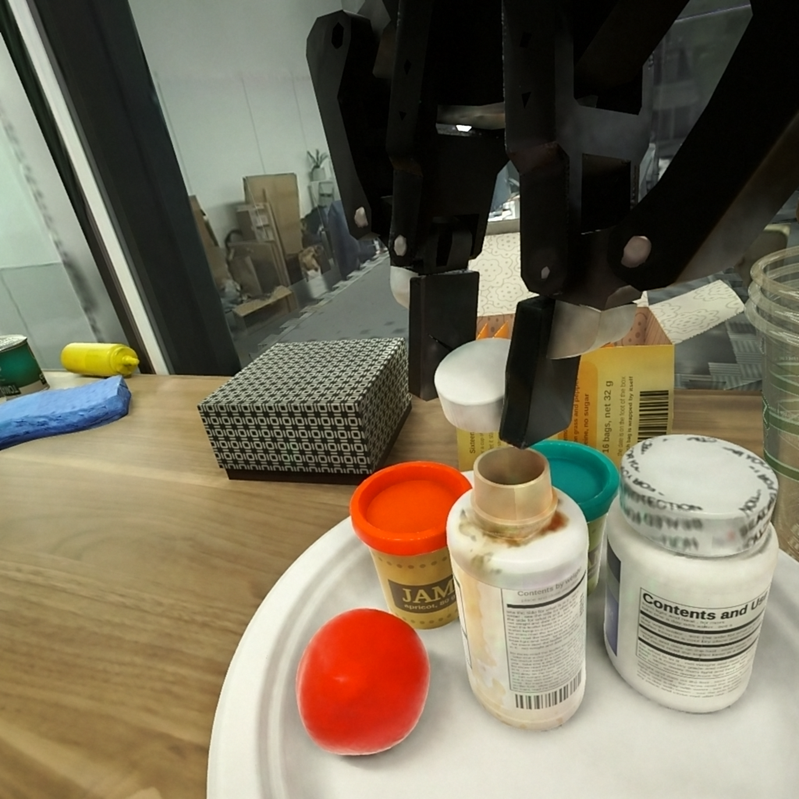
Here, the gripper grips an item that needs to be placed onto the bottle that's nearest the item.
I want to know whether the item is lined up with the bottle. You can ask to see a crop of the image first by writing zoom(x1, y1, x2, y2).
zoom(410, 350, 620, 560)
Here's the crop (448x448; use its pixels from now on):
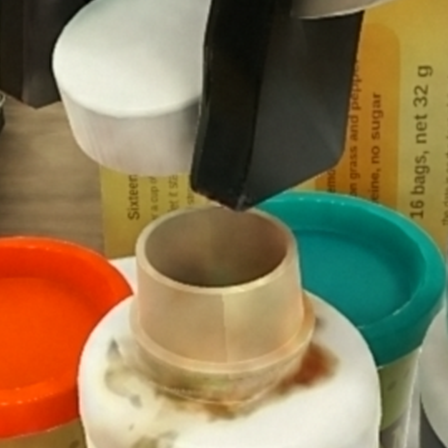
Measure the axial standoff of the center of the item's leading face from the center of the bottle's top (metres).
0.0196 m
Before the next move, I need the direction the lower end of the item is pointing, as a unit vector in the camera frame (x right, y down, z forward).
[0.32, 0.70, 0.64]
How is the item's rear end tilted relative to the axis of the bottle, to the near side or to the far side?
near side
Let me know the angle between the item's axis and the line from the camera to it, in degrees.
47°
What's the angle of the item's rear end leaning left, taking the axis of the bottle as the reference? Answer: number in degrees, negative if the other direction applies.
+8
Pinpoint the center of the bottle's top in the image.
(214, 244)
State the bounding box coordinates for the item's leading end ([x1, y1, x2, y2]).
[72, 32, 276, 178]
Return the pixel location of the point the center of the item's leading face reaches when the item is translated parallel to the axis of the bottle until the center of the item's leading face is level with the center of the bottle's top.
(180, 225)
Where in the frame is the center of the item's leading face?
(171, 101)
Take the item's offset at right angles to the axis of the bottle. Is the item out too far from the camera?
Yes
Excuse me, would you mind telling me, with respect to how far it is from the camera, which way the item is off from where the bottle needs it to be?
Too far from the camera
